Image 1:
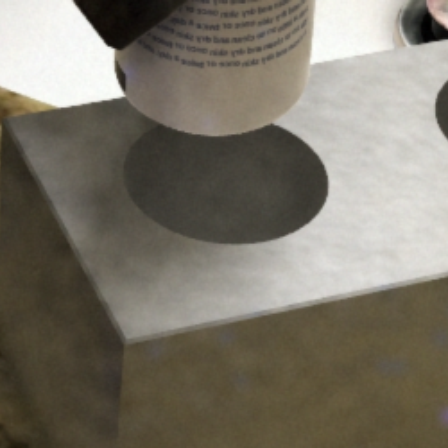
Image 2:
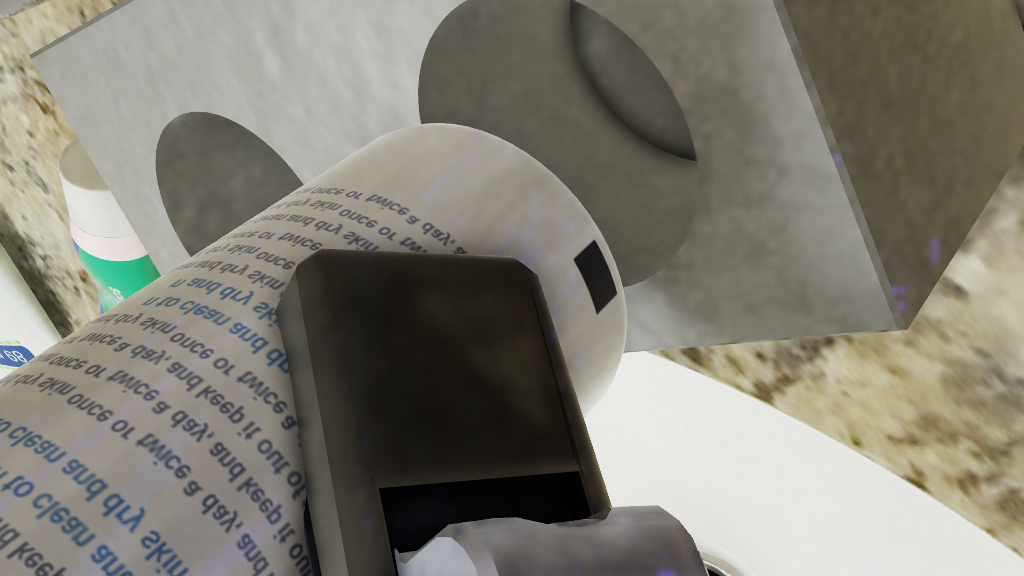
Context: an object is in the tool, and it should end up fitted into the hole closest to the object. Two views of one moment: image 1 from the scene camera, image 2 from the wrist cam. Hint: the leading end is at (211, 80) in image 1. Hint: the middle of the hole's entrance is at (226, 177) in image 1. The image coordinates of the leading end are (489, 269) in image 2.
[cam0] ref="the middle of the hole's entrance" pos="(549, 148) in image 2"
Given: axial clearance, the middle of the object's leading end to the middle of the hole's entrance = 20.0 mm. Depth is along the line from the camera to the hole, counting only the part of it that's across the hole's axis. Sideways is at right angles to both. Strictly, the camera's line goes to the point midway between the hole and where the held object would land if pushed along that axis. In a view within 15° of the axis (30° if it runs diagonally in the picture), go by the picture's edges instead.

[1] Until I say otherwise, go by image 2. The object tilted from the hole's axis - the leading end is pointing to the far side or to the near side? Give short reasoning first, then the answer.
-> If it were straight, the object would be seen about 50° from end-on
It's seen about 46° from end-on
Its rear end leans 50 - 46 = 4° to the near side, so its leading end points to the far side
So: Far side

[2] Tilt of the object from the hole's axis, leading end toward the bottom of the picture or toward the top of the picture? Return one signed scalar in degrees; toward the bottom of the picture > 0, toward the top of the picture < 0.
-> 0

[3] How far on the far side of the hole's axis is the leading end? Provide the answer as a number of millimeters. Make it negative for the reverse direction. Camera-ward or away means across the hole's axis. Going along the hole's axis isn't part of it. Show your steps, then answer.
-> Image 2: leading end at (489, 269), hole at (549, 148)
Image 1: leading end at (211, 80), hole at (226, 177)
Let g be the gap along the axis, d the offset away from image 2's camera, and s the offset downward in image 2
s ≈ 6.4 mm
In image 2 it looks 13.5 mm out along the axis: 0.69 g + 0.72 d - 0.02 s = 13.5
In image 1 it looks -4.7 mm across the axis (right is positive): 0.7 d - 0.72 s = -4.7
Solving: g = 19.9 mm, d = -0.1 mm
So: -0.1
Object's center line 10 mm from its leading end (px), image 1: (213, 40)
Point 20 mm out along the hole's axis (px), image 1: (234, 96)
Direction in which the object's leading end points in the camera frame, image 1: [-0.09, 0.71, 0.70]
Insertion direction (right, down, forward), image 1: [-0.12, 0.74, 0.67]
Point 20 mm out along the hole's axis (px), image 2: (451, 226)
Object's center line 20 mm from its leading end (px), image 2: (379, 364)
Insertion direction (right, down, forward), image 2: [0.56, -0.51, 0.65]
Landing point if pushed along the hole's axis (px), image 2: (583, 187)
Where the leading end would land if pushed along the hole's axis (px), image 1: (203, 161)

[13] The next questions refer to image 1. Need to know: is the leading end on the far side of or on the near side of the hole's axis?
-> Far side

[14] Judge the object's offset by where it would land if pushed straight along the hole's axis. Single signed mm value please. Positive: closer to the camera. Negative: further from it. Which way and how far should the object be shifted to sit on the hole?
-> 4.3
